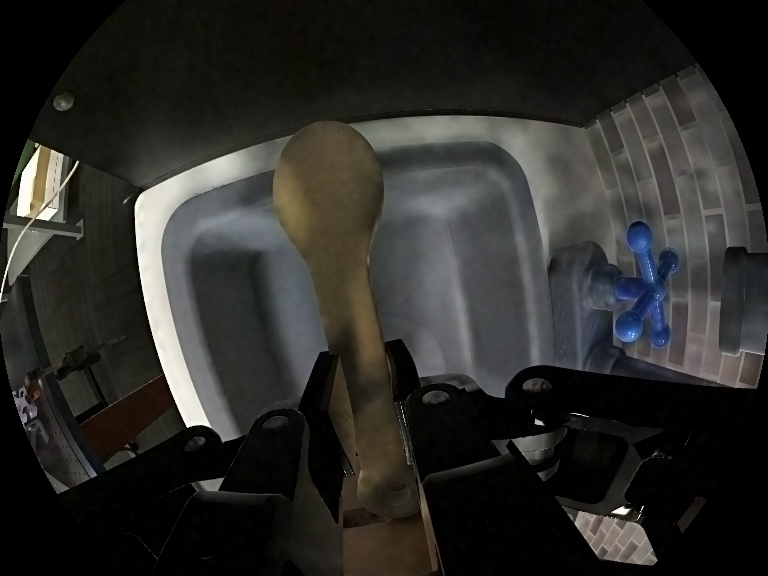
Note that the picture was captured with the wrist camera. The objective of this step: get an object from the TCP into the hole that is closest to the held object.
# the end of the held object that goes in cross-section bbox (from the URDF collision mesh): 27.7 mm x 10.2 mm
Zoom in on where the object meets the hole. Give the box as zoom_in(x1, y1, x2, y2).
zoom_in(220, 216, 580, 576)
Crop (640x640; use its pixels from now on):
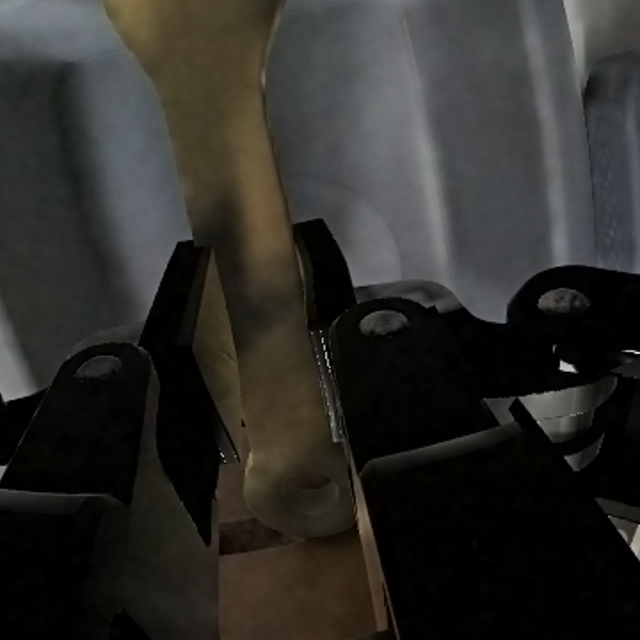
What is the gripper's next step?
Swing the object's rear end 3° left and 8° toward the camera, pivoting on its leading end. Roll it 6° counterclockwise, as seen from its rear end. Move the object 14.2 mm left and 5.6 mm away from the camera. Then slide it straight in.
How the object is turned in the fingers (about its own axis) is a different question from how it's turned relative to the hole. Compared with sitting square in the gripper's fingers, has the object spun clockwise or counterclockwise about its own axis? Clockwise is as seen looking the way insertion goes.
clockwise
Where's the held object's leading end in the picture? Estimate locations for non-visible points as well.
(322,524)
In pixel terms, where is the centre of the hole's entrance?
(260,532)
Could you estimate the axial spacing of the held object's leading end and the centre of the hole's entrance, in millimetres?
2.1 mm
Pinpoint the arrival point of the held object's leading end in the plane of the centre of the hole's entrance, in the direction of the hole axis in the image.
(324,529)
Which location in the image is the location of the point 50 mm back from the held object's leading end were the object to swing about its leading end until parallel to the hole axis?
(268,360)
